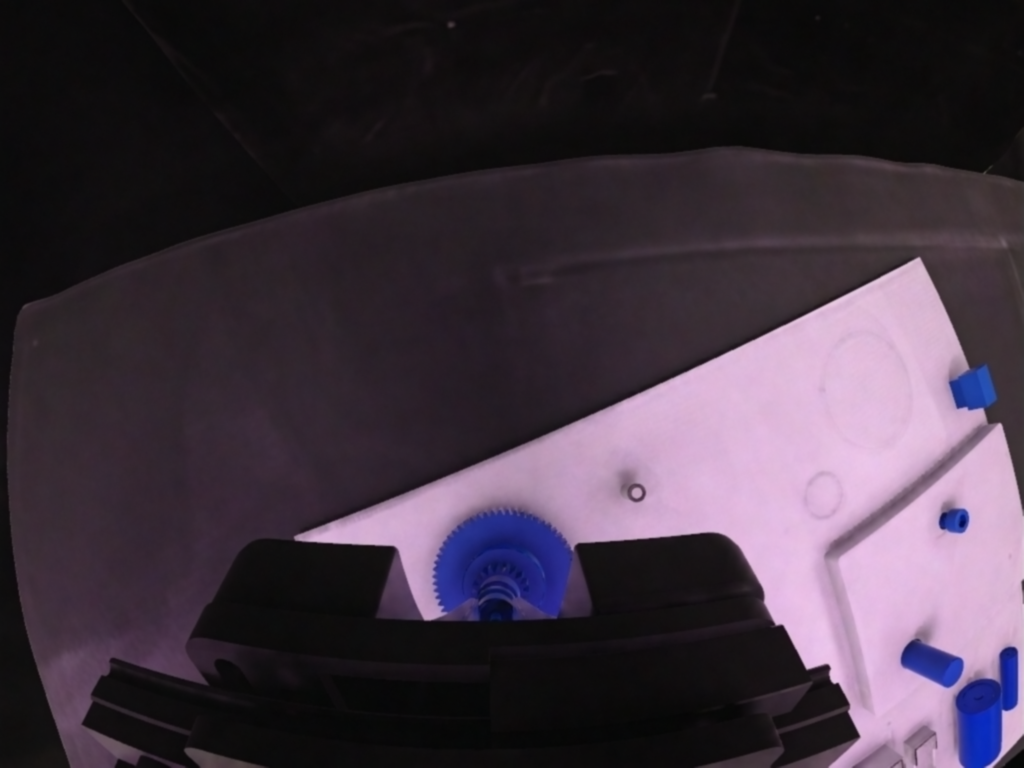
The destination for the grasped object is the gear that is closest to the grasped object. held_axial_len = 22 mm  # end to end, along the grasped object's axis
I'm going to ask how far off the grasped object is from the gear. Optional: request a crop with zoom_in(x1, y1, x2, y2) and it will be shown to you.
zoom_in(440, 580, 540, 680)
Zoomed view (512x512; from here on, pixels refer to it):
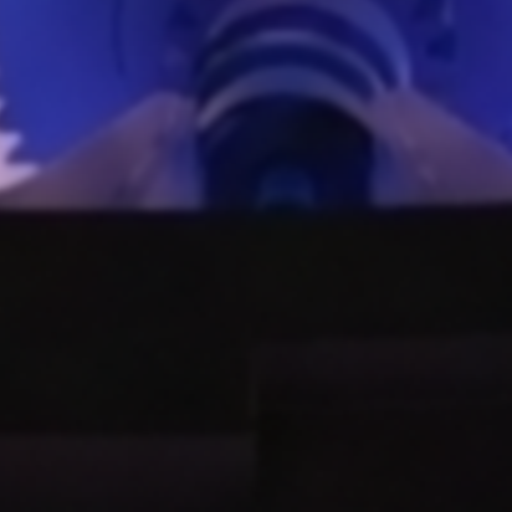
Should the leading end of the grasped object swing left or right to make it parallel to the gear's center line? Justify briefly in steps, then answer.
Leading end at x=287, y=127
10 mm back along its center line: x=286, y=169
If it were straight, that would be at x=274, y=167
The difference has a component of 12.0 px right
At about 15.31 px/mm, that's 12.0 / 15.31 = 0.8 mm
Its tail end leans asin(0.8 / 10) = 5° that way, so its leading end points left
Answer: Right
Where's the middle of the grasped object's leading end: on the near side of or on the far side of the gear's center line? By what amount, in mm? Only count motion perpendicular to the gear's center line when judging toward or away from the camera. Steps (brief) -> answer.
Leading end at x=287, y=127, gear at x=293, y=109
Gap along the axis ≈ 1.4 mm
Pushed straight on, it lands at x=289, y=121
Its miss has a component of 12.4 px to the far side
Scale that way ≈ 13.34 px/mm
Offset = 12.4 / 13.34 = 0.9 mm
Answer: Far side, 0.9 mm
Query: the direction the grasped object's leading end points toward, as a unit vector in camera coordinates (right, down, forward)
[-0.02, 0.16, 0.99]
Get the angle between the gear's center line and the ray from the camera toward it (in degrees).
16°
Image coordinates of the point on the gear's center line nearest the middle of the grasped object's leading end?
x=291, y=115
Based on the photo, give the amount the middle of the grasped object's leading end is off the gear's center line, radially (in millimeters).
0.9 mm
